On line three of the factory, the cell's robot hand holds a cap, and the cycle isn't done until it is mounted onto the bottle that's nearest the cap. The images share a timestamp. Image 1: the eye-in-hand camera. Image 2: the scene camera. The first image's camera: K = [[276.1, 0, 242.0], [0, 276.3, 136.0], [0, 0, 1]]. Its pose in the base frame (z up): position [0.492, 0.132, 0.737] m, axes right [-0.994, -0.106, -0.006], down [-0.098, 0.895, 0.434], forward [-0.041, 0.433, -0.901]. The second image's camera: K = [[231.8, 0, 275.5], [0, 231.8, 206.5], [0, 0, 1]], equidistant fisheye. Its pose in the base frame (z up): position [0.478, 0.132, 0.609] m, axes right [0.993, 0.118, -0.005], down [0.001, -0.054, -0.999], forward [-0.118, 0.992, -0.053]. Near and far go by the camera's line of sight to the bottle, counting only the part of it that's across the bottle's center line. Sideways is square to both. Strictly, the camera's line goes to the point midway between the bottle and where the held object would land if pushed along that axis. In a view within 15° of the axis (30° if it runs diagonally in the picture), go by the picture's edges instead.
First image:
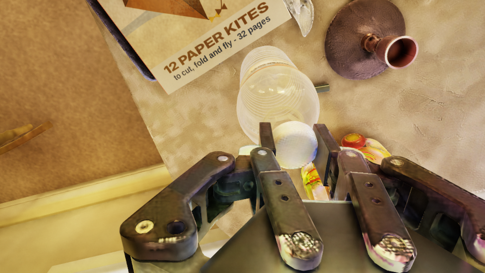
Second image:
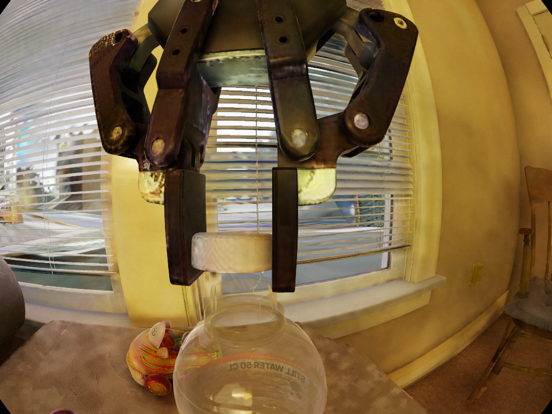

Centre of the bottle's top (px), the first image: [285, 134]
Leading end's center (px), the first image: [291, 141]
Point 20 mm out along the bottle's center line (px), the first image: [290, 148]
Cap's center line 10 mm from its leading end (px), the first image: [294, 150]
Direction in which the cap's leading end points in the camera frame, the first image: [0.01, -0.56, 0.83]
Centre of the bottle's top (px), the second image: [243, 289]
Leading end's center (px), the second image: [234, 265]
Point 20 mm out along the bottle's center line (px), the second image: [240, 232]
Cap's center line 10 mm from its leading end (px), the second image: [234, 236]
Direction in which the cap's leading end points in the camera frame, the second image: [0.00, 1.00, -0.09]
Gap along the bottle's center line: 8 mm
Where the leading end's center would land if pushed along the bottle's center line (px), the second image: [235, 287]
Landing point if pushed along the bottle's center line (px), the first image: [289, 135]
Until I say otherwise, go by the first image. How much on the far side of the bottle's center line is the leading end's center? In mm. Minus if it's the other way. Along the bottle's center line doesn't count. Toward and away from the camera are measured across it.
2
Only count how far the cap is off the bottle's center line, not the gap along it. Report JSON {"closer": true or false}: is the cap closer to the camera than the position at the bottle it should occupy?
{"closer": false}
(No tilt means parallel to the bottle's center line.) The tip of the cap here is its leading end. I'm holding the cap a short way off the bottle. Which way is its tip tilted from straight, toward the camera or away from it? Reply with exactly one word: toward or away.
toward
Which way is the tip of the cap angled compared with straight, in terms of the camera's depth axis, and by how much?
Toward the camera, 7.5°
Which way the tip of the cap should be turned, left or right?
It should be turned to the left.
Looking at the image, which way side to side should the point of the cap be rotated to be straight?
Left
